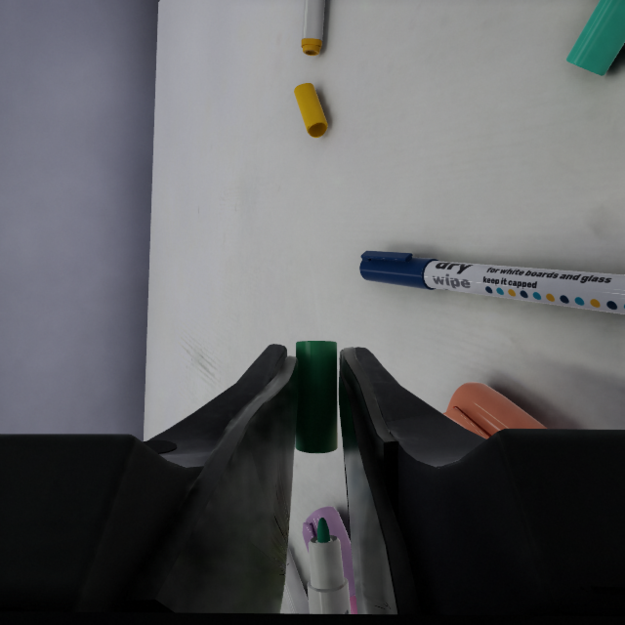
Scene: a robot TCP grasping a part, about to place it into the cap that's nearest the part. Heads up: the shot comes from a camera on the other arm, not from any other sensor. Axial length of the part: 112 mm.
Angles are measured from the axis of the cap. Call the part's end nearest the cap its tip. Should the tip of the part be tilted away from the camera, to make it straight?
No

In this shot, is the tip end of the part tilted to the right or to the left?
It's tilted to the left.

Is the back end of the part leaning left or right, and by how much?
Right, 5°

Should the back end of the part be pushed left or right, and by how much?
Left, 5°

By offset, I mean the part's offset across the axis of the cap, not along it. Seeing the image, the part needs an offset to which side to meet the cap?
The left

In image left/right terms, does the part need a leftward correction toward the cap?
Yes

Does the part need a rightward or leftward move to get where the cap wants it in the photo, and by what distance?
Leftward, 1.6 mm

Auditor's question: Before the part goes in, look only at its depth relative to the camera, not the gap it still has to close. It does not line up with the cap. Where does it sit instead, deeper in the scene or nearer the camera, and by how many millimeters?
Deeper in the scene, 7.0 mm

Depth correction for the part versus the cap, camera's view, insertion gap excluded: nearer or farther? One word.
nearer
